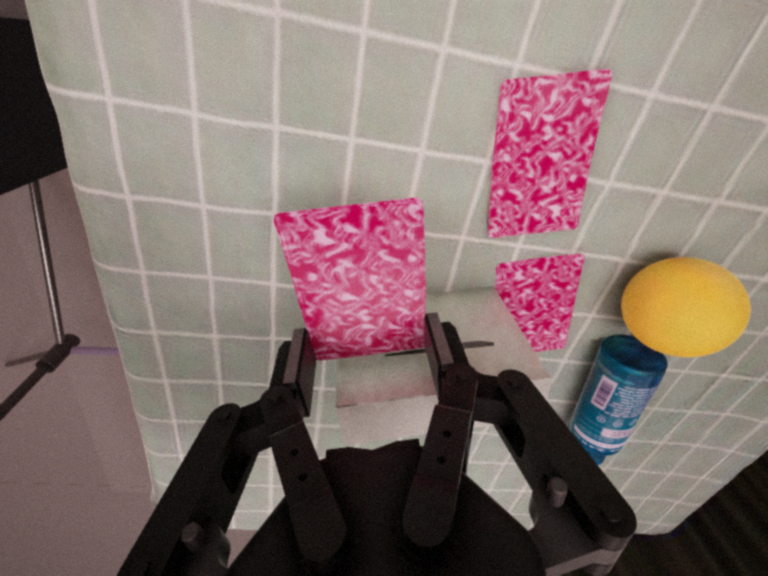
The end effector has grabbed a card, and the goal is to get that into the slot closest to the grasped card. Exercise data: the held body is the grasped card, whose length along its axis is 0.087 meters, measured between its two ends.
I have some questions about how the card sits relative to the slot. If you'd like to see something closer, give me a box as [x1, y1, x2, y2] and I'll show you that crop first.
[90, 10, 560, 480]
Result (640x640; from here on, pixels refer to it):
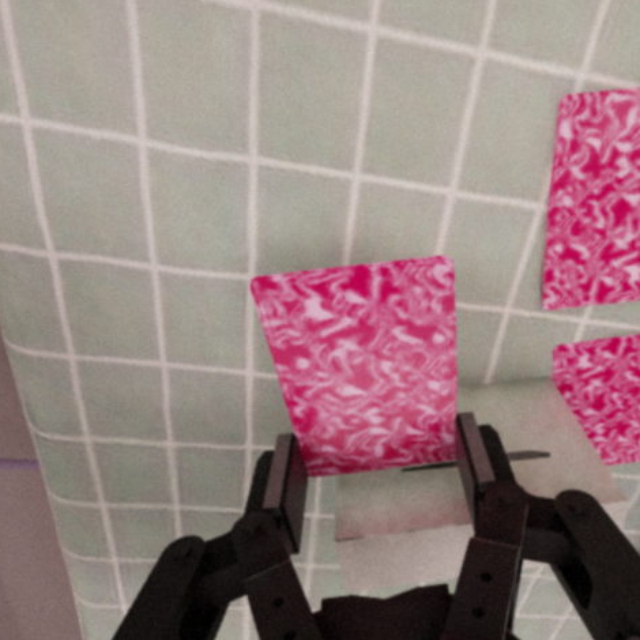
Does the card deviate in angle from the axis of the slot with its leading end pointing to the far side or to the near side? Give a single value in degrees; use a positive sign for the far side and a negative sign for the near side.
7
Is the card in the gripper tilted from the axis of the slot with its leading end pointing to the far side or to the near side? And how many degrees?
7 degrees to the far side
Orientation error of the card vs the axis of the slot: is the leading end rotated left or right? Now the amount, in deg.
1 degree left
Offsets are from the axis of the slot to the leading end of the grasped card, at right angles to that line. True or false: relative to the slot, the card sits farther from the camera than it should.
False
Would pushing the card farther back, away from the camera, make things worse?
No
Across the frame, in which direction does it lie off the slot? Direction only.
left
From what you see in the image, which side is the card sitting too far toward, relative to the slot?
The left
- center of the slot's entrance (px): (474, 460)
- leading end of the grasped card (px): (383, 469)
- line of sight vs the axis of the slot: 47 degrees
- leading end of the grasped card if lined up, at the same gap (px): (474, 438)
